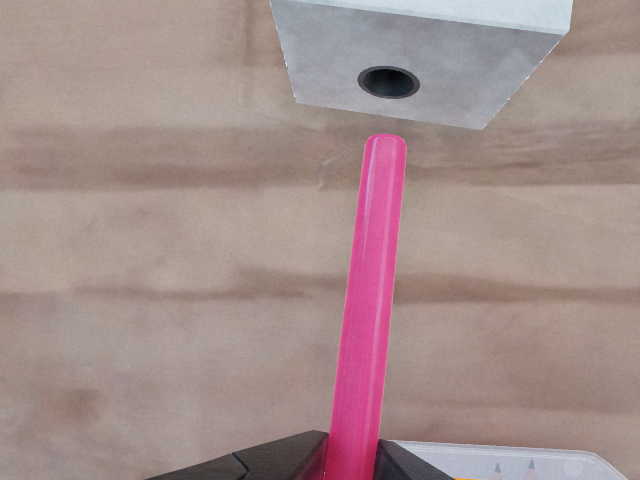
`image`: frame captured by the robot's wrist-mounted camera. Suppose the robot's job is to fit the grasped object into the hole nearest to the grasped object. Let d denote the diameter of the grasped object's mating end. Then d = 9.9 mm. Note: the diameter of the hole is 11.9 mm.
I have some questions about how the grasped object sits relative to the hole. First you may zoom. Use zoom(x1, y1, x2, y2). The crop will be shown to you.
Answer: zoom(200, 0, 550, 350)
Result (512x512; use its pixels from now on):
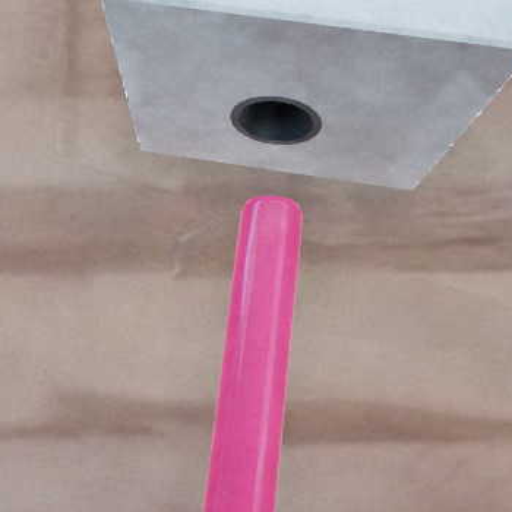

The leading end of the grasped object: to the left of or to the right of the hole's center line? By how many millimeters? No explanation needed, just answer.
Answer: 2 mm right

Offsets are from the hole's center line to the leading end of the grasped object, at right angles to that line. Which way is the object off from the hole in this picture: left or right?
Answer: right

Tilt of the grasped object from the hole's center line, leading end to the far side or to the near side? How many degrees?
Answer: 1° to the near side

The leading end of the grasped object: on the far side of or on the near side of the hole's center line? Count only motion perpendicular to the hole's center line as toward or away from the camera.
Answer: near side

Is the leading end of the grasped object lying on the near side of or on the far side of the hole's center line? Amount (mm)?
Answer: 1 mm to the near side

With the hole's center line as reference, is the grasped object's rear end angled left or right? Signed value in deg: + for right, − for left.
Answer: 3

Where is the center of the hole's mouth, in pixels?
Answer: [275, 122]

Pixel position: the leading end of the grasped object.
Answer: [272, 205]

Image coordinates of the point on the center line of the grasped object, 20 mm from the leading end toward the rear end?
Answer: [258, 332]

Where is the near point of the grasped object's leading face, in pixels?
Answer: [275, 193]

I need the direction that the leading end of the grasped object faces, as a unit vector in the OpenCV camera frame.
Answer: [0.12, -0.99, 0.10]

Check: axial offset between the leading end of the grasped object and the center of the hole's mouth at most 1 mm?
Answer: no

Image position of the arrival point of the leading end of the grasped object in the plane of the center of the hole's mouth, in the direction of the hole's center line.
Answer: [287, 120]

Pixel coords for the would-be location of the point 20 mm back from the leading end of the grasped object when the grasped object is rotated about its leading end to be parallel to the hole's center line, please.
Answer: [250, 330]
